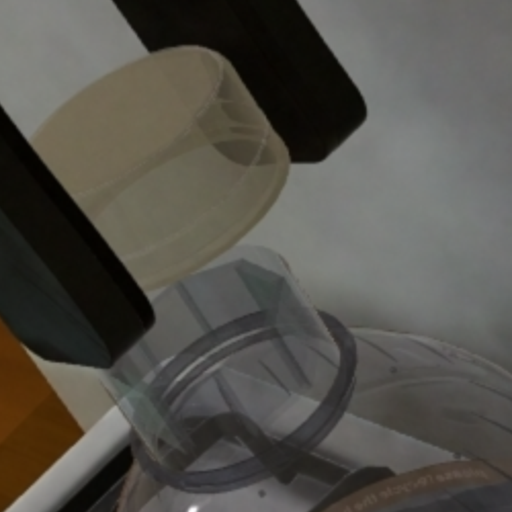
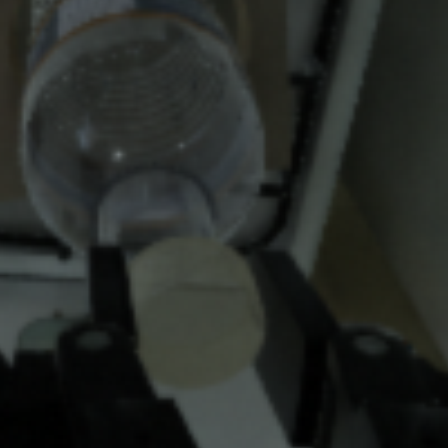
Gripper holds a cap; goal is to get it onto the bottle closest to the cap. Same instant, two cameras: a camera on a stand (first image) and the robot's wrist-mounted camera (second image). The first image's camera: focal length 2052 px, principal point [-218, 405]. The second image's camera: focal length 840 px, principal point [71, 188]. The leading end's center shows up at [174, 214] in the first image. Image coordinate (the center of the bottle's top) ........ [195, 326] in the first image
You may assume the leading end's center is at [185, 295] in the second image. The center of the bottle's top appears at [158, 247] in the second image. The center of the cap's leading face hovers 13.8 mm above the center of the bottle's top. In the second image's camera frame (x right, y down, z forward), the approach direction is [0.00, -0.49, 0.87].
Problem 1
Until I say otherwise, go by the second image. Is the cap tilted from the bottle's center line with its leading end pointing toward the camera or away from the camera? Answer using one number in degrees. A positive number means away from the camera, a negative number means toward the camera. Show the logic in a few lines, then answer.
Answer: Leading end at [185, 295]
10 mm back along its center line: [192, 326]
If it were straight, that would be at [191, 327]
The difference has a component of 1.4 px toward the camera
At about 4.17 px/mm, that's 1.4 / 4.17 = 0.3 mm
Its tail end leans asin(0.3 / 10) = 2° that way, so its leading end points away from the camera
So: 2
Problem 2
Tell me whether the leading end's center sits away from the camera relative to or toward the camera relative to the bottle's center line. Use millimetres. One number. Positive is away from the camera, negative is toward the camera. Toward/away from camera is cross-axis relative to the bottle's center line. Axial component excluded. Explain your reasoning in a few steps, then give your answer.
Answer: The second image: leading end at [185, 295], bottle at [158, 247]
The first image: leading end at [174, 214], bottle at [195, 326]
Let g be the gap along the axis, d the offset away from the second image's camera, and s the offset to the right in the second image
s ≈ 3.7 mm
In the second image it looks 10.2 mm out along the axis: 0.56 g + 0.83 d - 0.02 s = 10.2
In the first image it looks 11.6 mm out along the axis: 0.85 g - 0.42 d + 0.33 s = 11.6
Solving: g = 13.7 mm, d = 3.1 mm
So: 3.1
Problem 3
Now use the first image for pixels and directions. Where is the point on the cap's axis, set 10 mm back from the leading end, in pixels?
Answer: [129, 144]
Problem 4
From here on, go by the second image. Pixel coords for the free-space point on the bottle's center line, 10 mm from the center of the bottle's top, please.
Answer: [162, 275]
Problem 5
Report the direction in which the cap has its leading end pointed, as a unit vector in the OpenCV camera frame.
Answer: [-0.02, -0.46, 0.89]
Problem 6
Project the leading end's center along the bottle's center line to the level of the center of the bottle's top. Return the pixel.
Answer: [177, 256]
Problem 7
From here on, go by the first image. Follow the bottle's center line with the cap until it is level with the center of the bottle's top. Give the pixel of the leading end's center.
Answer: [232, 303]
